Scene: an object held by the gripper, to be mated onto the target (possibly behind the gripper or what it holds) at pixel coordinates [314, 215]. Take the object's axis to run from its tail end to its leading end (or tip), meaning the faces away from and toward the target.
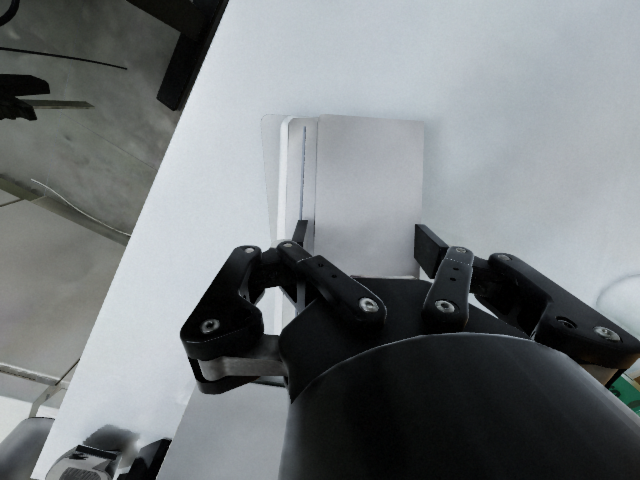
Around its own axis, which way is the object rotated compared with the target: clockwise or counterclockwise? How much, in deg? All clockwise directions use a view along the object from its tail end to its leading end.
clockwise, 1 degree
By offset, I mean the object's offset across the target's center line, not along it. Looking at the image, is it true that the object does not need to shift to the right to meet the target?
Yes
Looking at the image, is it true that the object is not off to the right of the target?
No
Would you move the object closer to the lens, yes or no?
No
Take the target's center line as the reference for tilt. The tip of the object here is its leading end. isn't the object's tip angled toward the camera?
no
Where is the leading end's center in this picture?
(342, 237)
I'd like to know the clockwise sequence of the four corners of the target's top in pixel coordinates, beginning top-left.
(259, 114), (372, 117), (352, 283), (274, 283)
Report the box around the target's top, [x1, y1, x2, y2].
[259, 114, 372, 283]
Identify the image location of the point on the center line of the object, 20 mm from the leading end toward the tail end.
(346, 237)
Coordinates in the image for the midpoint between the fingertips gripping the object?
(357, 228)
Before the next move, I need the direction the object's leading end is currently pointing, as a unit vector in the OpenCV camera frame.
[-0.03, 0.00, 1.00]
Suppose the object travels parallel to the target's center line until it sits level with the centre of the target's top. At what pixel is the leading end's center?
(335, 209)
